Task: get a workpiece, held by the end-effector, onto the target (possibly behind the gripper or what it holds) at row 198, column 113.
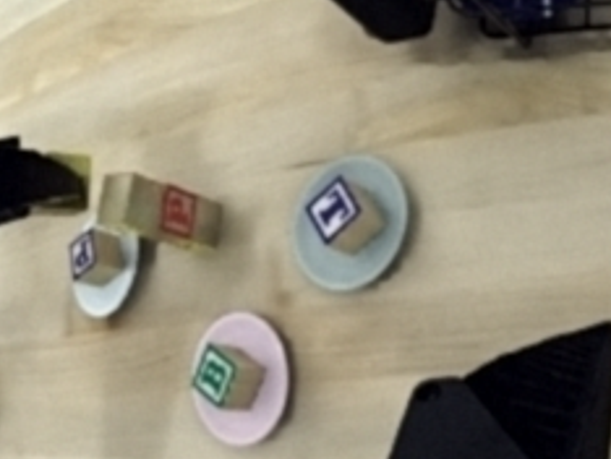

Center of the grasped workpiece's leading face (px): (82, 186)
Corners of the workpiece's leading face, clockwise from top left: (76, 165), (91, 155), (89, 209), (74, 216)
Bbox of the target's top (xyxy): [94, 171, 133, 225]
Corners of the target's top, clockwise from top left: (103, 174), (133, 171), (123, 224), (94, 225)
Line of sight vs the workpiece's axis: 72°
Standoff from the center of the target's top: 25.3 mm
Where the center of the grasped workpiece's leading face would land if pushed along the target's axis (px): (113, 198)
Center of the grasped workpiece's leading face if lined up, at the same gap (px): (82, 187)
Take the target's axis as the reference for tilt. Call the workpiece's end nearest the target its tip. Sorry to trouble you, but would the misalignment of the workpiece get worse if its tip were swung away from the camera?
No
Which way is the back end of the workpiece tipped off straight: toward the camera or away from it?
The back end is tipped away from the camera.
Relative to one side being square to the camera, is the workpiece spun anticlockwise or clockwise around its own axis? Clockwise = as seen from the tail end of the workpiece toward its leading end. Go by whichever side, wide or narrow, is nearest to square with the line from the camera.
Anticlockwise
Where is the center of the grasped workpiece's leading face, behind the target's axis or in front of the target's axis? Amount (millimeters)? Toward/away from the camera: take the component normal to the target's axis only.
Unclear from this view: probably between 8.0 mm in front and 4.0 mm behind. A closer look or another angle would help.
